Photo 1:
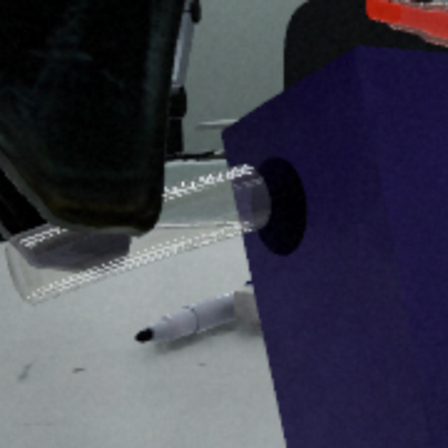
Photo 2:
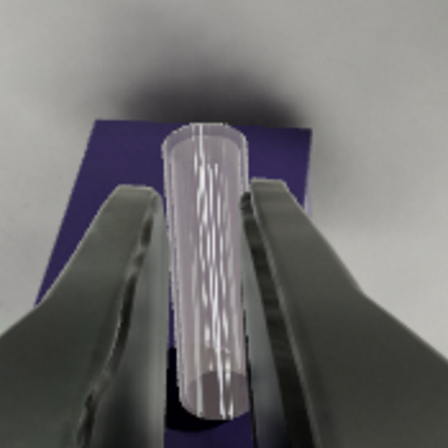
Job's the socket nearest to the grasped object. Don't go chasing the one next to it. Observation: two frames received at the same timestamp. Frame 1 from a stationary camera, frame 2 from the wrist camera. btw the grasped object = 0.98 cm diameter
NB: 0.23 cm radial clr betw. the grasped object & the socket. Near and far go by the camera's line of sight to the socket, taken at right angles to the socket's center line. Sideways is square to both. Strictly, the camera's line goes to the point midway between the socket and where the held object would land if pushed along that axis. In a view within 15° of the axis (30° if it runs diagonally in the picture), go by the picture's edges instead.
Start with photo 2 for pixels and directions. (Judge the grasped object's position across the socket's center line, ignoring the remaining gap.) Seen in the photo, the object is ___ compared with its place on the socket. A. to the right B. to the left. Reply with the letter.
A
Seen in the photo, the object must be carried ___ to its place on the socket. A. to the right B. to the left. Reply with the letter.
B
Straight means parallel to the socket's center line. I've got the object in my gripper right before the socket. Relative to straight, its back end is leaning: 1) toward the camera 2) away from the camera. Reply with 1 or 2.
2
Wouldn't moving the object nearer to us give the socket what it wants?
No
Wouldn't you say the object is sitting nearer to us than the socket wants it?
Yes
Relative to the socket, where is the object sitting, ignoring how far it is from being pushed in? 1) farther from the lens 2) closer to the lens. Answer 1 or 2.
2
